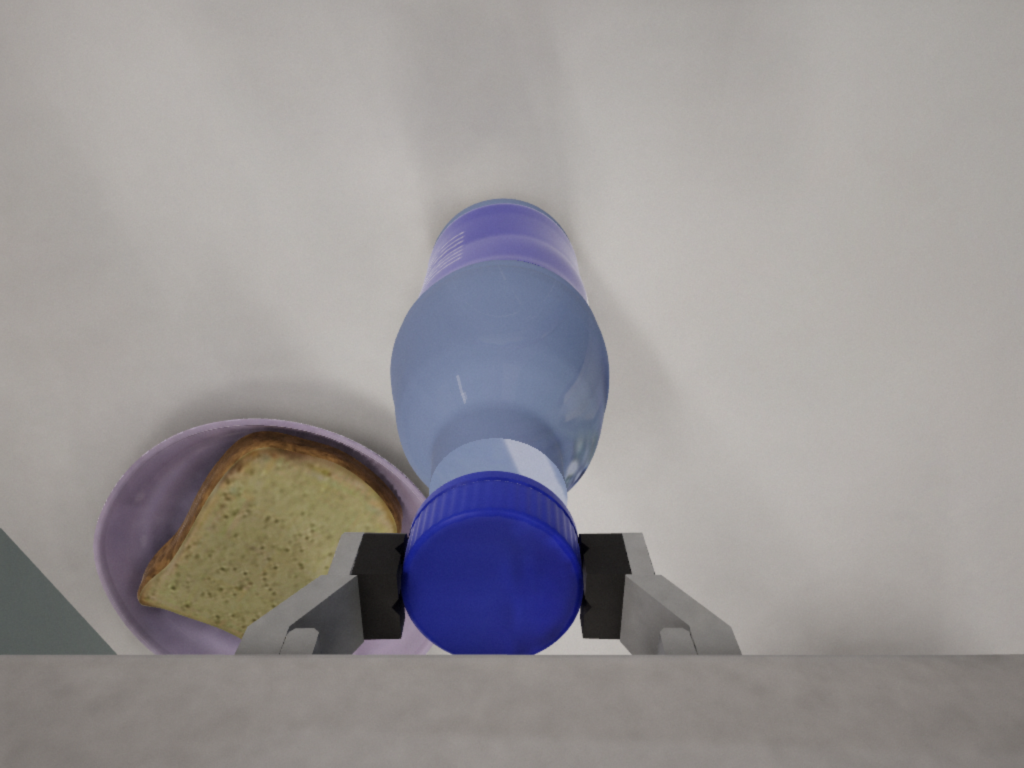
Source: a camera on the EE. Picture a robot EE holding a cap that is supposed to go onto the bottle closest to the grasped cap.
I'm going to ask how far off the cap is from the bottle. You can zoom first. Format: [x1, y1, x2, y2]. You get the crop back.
[340, 390, 660, 710]
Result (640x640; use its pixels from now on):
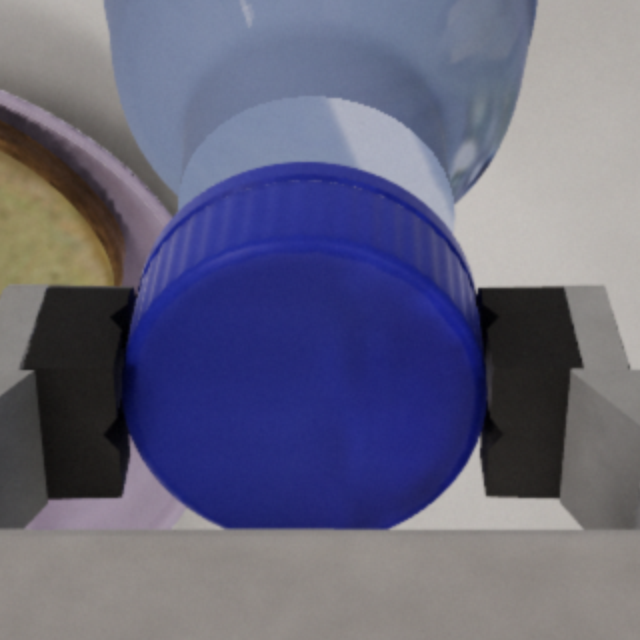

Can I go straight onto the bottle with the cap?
No. Tilt the cap's back end 6° away from the camera, pivoting on its leading end. Shift the cap 1 mm right and 7 mm towards the camera. Then guide it straight on.

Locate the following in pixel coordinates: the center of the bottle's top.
[317, 216]

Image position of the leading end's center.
[307, 313]

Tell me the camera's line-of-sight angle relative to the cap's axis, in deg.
31

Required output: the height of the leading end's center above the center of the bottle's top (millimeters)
11

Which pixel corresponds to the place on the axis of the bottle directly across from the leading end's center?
[317, 267]

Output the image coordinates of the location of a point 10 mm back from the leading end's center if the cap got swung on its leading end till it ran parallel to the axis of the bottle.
[306, 368]

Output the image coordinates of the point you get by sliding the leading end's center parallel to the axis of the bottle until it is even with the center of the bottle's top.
[308, 260]
